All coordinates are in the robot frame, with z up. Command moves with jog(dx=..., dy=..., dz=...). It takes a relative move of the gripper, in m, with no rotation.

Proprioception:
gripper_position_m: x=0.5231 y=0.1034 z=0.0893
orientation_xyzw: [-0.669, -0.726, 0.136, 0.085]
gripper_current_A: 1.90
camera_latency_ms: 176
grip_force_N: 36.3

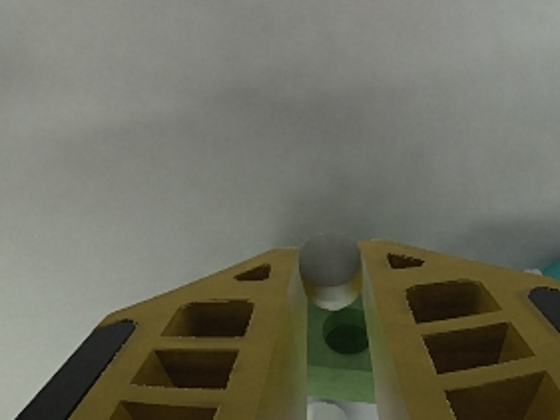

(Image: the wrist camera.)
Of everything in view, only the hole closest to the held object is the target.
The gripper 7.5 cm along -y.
jog(dx=0.0000, dy=-0.0750, dz=0.0000)
